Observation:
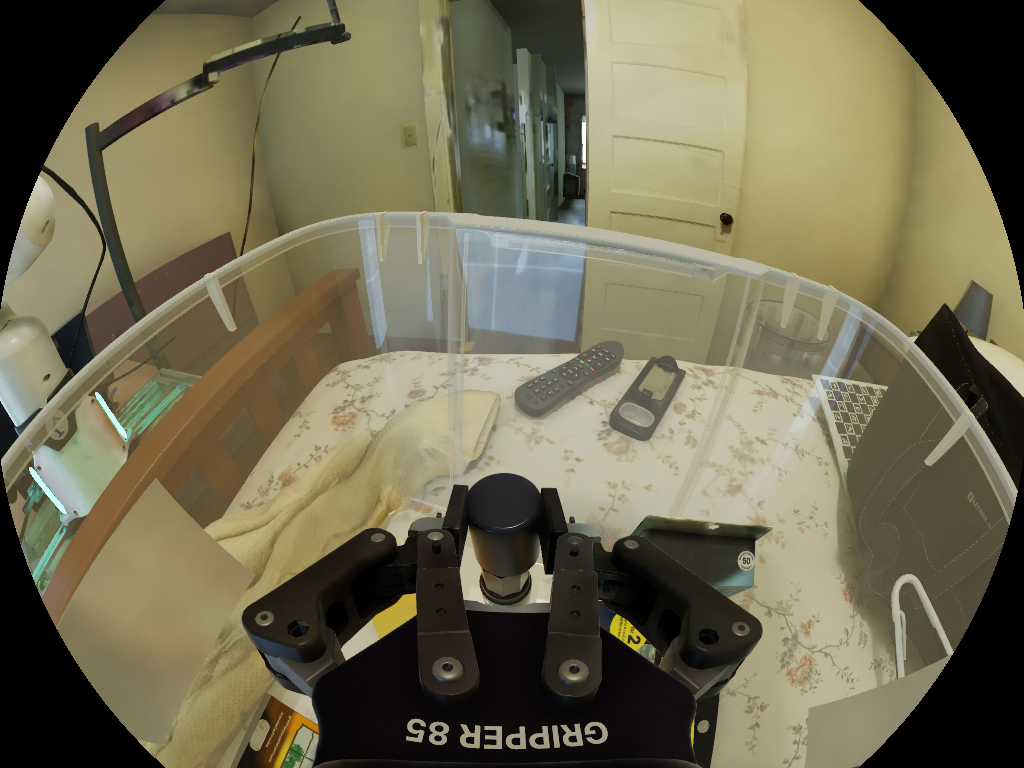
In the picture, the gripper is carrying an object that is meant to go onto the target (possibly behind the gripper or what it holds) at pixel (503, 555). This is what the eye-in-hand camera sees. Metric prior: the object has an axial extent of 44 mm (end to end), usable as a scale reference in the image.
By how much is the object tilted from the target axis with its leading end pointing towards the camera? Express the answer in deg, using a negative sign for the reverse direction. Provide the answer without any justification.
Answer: 4
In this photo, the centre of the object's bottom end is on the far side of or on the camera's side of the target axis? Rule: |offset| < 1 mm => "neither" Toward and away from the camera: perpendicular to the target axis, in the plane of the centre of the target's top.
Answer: Camera's side
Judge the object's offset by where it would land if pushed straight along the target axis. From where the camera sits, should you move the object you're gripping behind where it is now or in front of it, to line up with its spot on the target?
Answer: Behind
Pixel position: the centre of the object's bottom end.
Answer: (507, 548)
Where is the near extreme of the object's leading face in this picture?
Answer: (509, 577)
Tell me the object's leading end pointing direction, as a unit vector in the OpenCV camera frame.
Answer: [0.03, 0.82, 0.56]
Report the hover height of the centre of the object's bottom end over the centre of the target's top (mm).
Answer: 12.7 mm
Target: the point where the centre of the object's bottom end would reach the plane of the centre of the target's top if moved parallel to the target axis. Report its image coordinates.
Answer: (507, 557)
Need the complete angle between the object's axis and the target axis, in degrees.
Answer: 4 deg
